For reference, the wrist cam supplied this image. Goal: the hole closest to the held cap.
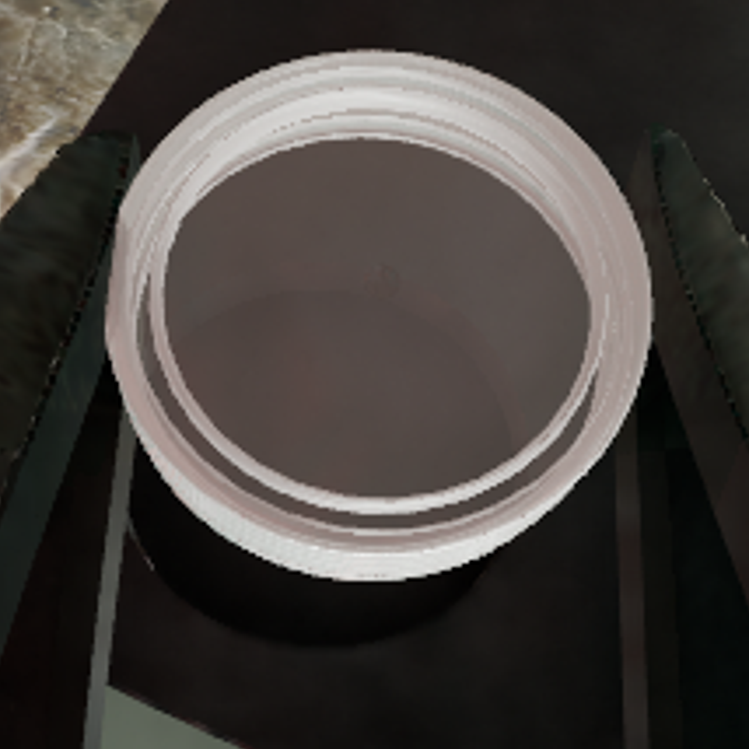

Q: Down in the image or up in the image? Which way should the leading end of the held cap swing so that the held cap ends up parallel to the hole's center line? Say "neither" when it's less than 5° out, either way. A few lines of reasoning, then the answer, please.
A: Leading end at (368, 342)
10 mm back along its center line: (376, 305)
If it were straight, that would be at (374, 303)
The difference has a component of 1.9 px down in the image
At about 12.12 px/mm, that's 1.9 / 12.12 = 0.2 mm
Its rear end leans asin(0.2 / 10) = 1° that way, so its leading end points up in the image
Answer: neither
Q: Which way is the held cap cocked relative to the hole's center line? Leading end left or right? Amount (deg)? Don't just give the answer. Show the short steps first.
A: Leading end at (368, 342)
10 mm back along its center line: (376, 305)
If it were straight, that would be at (374, 303)
The difference has a component of 2.0 px right
At about 13.25 px/mm, that's 2.0 / 13.25 = 0.2 mm
Its rear end leans asin(0.2 / 10) = 1° that way, so its leading end points left
Answer: left, 1°
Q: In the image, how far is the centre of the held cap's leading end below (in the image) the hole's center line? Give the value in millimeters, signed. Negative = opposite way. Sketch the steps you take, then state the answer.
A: Leading end at (368, 342), hole at (320, 447)
Gap along the axis ≈ 28.6 mm
Pushed straight in, it lands at (355, 421)
Its miss has a component of 26.8 px up in the image
Scale that way ≈ 9.03 px/mm
Offset = 26.8 / 9.03 = 3.0 mm
Answer: -3.0
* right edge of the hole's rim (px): (528, 447)
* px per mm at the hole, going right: 9.8
